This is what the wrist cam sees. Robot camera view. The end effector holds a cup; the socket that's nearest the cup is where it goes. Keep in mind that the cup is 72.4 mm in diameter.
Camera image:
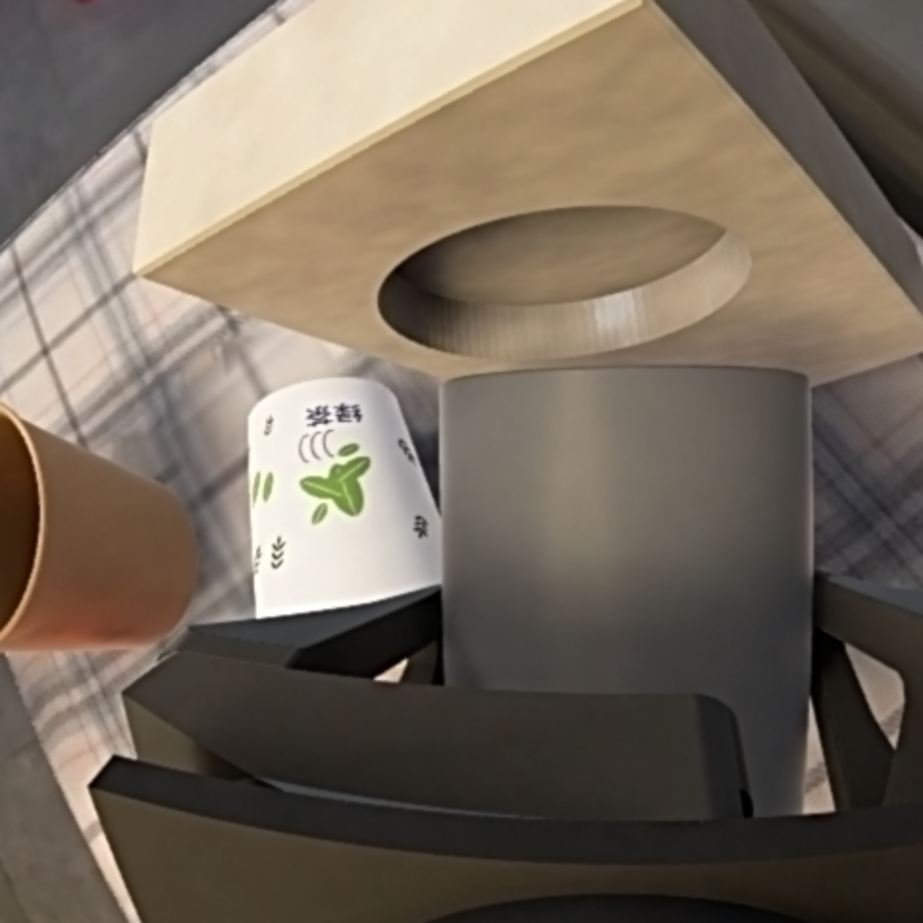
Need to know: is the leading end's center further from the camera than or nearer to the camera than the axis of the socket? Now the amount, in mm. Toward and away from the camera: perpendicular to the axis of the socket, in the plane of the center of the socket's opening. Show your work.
Leading end at [624, 386], socket at [565, 297]
Gap along the axis ≈ 17.0 mm
Pushed straight in, it lands at [613, 307]
Its miss has a component of 16.5 px further from the camera
Scale that way ≈ 1.88 px/mm
Offset = 16.5 / 1.88 = 8.8 mm
Final answer: further, 8.8 mm
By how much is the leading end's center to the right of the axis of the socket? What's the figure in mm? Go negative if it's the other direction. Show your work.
Leading end at [624, 386], socket at [565, 297]
Gap along the axis ≈ 17.0 mm
Pushed straight in, it lands at [613, 307]
Its miss has a component of 45.9 px to the right
Scale that way ≈ 5.01 px/mm
Offset = 45.9 / 5.01 = 9.2 mm
Final answer: 9.2
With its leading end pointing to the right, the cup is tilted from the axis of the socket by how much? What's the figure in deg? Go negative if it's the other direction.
7
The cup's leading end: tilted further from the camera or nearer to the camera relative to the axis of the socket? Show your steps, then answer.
If it were straight, the cup would be seen about 74° from end-on
It's seen about 85° from end-on
Its back end leans 85 - 74 = 11° further from the camera, so its leading end points nearer to the camera
Final answer: nearer
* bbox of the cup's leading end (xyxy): [440, 364, 809, 401]
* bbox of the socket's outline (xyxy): [377, 205, 750, 359]
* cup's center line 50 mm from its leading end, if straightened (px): [660, 640]
